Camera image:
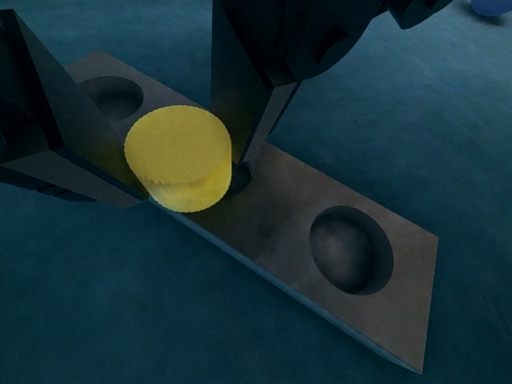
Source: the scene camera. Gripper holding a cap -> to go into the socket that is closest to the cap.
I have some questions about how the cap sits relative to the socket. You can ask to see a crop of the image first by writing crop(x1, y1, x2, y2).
crop(60, 70, 310, 320)
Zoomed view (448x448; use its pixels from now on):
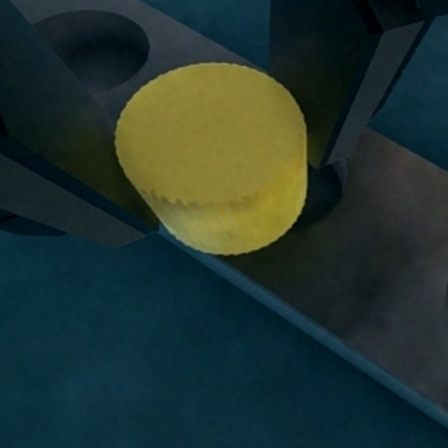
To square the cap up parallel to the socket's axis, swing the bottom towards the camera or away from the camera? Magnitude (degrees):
0.3° towards
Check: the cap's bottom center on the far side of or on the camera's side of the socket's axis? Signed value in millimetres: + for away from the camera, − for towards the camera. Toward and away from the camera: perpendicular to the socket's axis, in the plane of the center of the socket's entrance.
-4
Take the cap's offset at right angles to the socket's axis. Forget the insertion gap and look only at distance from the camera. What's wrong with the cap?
Too close to the camera.
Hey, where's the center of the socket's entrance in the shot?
(277, 168)
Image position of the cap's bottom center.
(234, 187)
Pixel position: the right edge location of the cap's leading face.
(305, 175)
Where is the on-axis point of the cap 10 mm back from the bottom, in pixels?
(225, 159)
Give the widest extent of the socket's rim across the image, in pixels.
143
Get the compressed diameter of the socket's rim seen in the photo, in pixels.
117
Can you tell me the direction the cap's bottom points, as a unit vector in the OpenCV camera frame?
[-0.12, 0.44, 0.89]
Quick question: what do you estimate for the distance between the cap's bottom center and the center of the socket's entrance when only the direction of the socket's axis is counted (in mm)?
1
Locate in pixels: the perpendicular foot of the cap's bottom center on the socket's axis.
(277, 165)
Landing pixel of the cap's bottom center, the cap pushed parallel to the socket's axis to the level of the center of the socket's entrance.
(235, 191)
